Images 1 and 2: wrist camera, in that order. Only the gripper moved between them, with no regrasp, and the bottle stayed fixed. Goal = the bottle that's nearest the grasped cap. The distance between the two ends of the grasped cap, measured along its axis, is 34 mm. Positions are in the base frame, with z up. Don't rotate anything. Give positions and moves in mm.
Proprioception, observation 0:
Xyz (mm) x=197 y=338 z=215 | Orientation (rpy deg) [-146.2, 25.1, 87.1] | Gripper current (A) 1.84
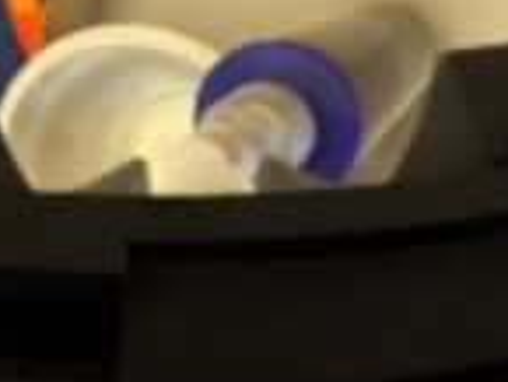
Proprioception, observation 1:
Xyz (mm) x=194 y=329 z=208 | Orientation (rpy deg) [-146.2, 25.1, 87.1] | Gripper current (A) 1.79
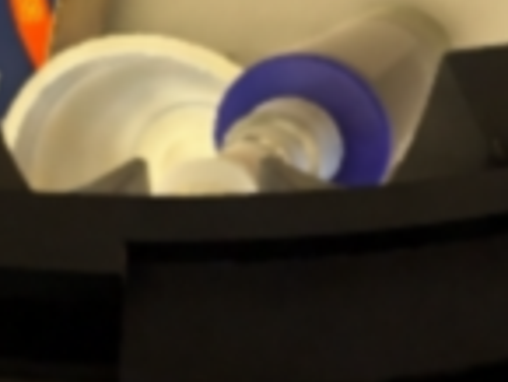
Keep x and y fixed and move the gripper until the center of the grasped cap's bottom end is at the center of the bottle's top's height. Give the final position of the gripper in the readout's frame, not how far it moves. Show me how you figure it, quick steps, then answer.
Now at x=194 y=329 z=208
Move by x=0 y=0 z=-10
x: 194 + 0 = 194
y: 329 + 0 = 329
z: 208 - 10 = 198
Answer: x=194 y=329 z=198
